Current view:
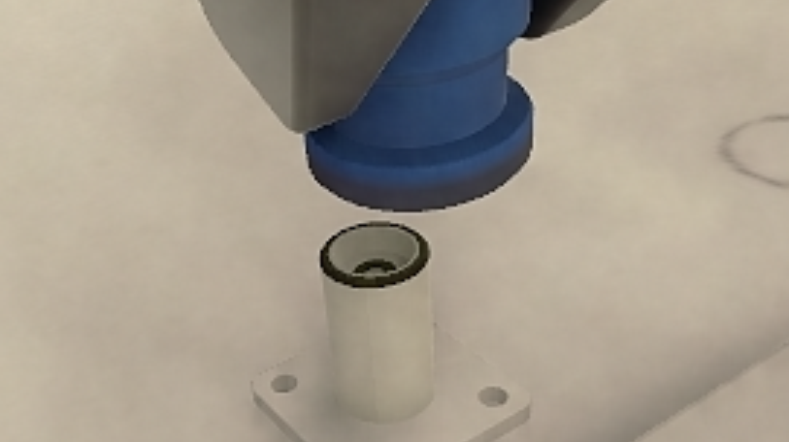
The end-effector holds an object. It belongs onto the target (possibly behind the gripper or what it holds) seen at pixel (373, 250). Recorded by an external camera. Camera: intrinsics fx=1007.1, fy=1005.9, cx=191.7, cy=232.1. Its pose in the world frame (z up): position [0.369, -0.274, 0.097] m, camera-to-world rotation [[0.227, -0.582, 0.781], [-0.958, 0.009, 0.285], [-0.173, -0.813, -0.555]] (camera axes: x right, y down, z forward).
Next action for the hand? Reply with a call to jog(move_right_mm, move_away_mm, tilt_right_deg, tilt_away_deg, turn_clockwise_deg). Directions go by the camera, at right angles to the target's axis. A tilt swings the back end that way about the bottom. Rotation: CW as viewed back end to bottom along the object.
jog(-3.6, 6.3, -1, 1, 0)
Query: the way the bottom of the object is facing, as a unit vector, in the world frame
[0.01, 0.01, -1.00]
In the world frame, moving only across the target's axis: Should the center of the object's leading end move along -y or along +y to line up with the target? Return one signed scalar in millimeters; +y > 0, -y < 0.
4.3
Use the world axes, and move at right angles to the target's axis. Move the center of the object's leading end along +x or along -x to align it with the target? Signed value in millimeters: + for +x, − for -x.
5.9
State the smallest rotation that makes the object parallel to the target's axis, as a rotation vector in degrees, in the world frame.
[-1, 0, 0]
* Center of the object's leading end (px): x=417, y=154
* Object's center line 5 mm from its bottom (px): x=414, y=87
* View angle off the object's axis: 58 degrees
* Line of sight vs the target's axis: 54 degrees
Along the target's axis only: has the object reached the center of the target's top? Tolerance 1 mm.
No
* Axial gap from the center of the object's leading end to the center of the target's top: 12.2 mm
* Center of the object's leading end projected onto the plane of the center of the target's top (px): x=425, y=298
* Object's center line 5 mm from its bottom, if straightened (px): x=413, y=86
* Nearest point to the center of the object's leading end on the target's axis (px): x=360, y=113
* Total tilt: 1 degree
